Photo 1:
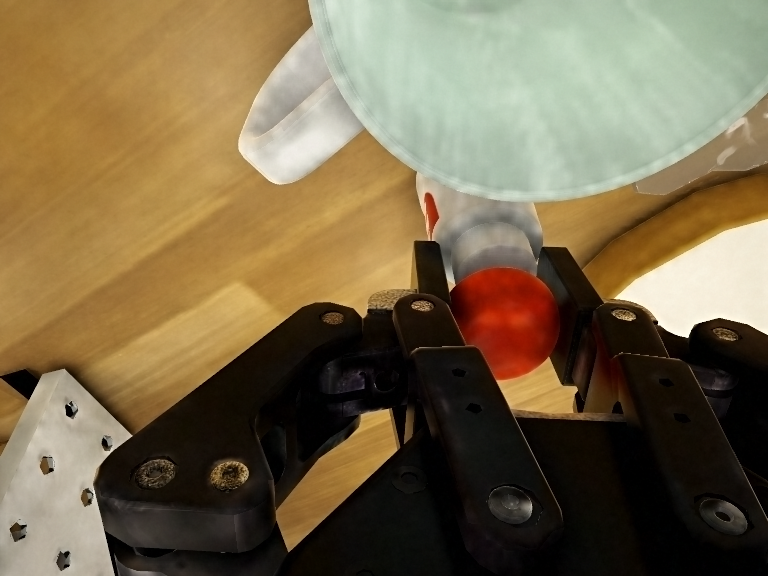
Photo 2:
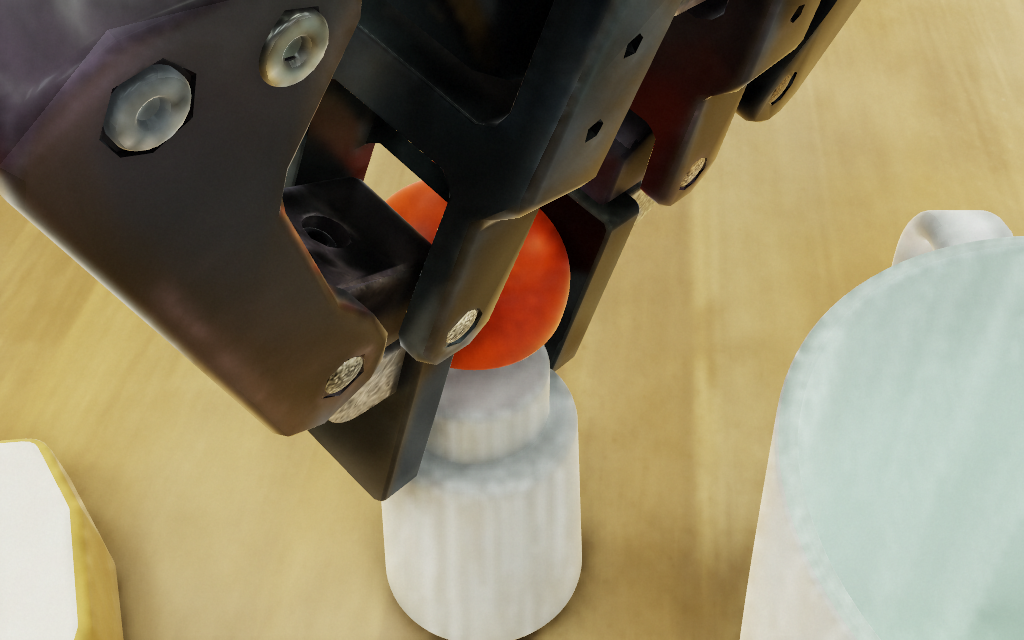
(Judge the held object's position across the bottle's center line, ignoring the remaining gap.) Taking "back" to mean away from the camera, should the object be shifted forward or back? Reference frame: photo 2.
forward
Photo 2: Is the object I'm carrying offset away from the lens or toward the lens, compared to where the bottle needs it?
It's offset away from the lens.
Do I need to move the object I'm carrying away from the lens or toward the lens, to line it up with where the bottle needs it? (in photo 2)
I need to move it toward the lens.
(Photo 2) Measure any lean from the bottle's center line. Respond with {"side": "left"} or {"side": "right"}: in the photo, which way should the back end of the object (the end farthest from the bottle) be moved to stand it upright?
{"side": "left"}
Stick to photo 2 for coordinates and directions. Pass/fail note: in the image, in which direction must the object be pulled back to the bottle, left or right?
Right
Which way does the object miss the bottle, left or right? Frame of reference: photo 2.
left
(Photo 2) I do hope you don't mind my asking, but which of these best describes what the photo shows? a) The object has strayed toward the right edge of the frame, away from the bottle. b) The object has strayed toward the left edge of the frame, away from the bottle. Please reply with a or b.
b
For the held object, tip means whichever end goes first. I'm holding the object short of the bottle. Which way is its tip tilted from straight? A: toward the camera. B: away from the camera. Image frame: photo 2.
B
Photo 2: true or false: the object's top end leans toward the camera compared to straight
true
